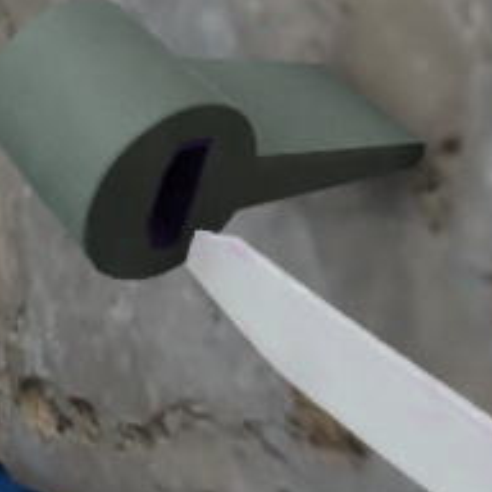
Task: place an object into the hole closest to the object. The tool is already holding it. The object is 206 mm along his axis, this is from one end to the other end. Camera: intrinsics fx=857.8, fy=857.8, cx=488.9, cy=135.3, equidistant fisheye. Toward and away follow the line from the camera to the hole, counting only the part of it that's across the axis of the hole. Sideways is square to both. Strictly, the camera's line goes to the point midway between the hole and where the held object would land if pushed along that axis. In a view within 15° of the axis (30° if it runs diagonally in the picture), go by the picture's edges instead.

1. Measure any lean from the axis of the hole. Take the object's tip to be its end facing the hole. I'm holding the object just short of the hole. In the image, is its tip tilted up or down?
Down

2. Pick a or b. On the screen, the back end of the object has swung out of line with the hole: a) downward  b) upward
b

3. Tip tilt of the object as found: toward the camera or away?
As found, the tip is tilted 4.7° toward the camera.

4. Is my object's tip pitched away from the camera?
No.

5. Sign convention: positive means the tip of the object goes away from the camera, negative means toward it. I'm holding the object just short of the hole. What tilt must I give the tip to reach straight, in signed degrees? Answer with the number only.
4.7

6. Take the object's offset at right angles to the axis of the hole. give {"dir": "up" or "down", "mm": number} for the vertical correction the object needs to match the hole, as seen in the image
{"dir": "up", "mm": 3.8}

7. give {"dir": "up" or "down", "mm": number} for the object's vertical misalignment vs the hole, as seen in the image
{"dir": "down", "mm": 3.8}

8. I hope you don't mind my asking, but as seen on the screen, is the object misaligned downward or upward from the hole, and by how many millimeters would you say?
Downward, 3.8 mm
